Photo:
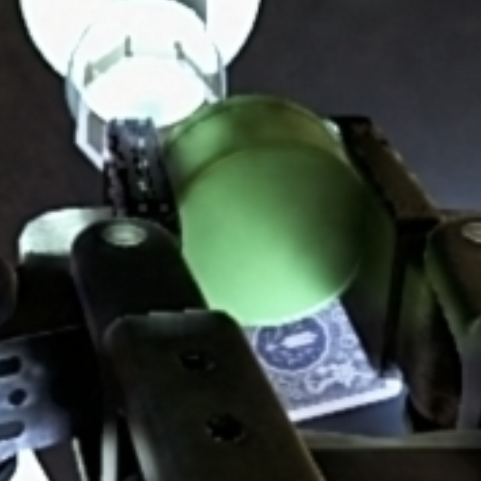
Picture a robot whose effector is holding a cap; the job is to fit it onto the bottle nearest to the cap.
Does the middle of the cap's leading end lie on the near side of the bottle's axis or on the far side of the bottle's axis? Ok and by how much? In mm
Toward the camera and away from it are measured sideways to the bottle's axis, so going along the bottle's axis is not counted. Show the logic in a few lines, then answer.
Leading end at (246,185), bottle at (147,123)
Gap along the axis ≈ 11.7 mm
Pushed straight on, it lands at (238,149)
Its miss has a component of 38.8 px to the far side
Scale that way ≈ 6.02 px/mm
Offset = 38.8 / 6.02 = 6.4 mm
Answer: far side, 6.4 mm
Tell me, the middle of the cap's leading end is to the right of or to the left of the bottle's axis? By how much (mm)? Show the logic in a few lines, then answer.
Leading end at (246,185), bottle at (147,123)
Gap along the axis ≈ 11.7 mm
Pushed straight on, it lands at (238,149)
Its miss has a component of 85.8 px right
Scale that way ≈ 6.72 px/mm
Offset = 85.8 / 6.72 = 12.8 mm
Answer: right, 12.8 mm
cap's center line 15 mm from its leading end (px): (266,235)
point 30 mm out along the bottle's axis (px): (154,222)
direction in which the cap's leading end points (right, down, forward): [0.00, -0.37, 0.93]
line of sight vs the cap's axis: 27 deg
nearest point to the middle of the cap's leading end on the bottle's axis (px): (150,157)
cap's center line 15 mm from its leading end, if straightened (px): (259,239)
